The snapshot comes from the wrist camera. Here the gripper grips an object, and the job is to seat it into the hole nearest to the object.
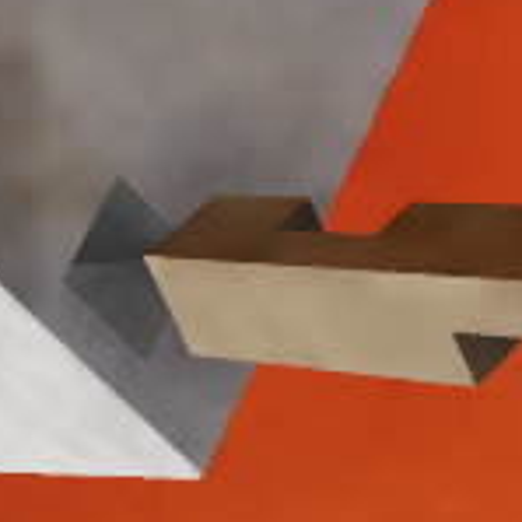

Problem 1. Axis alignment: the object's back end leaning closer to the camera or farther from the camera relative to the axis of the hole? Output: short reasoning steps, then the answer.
If it were straight, the object would be seen about 43° from end-on
It's seen about 40° from end-on
Its back end leans 43 - 40 = 3° closer to the camera, so its leading end points farther from the camera
So: closer

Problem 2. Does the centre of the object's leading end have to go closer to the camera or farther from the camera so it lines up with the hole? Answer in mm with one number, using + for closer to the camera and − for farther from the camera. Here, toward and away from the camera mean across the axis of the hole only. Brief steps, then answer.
Leading end at [203, 274], hole at [132, 268]
Gap along the axis ≈ 8.7 mm
Pushed straight in, it lands at [131, 278]
Its miss has a component of 2.0 px closer to the camera
Scale that way ≈ 9.12 px/mm
Offset = 2.0 / 9.12 = 0.2 mm
So: -0.2

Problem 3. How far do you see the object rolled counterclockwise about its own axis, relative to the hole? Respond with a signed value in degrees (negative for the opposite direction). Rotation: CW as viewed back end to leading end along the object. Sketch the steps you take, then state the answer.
Across its leading end, its midline runs from [180, 225] to [227, 322]
Matched to the hole, that would run from [168, 238] to [238, 308]
So it's rolled about 20° clockwise
So: -20

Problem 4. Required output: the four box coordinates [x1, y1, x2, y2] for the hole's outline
[61, 174, 200, 362]

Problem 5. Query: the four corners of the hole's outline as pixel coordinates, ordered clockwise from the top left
[119, 174], [200, 256], [146, 362], [61, 280]

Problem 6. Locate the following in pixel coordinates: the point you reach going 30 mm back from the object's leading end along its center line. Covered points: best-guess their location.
[481, 294]

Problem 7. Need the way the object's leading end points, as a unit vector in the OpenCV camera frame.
[-0.62, 0.08, 0.78]

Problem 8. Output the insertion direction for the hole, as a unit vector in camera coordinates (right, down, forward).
[-0.67, 0.16, 0.73]

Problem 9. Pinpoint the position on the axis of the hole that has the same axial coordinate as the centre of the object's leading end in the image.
[205, 263]

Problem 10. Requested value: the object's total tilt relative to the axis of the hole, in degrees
6°

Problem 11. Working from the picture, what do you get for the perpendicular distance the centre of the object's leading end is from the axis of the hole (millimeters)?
0.8 mm
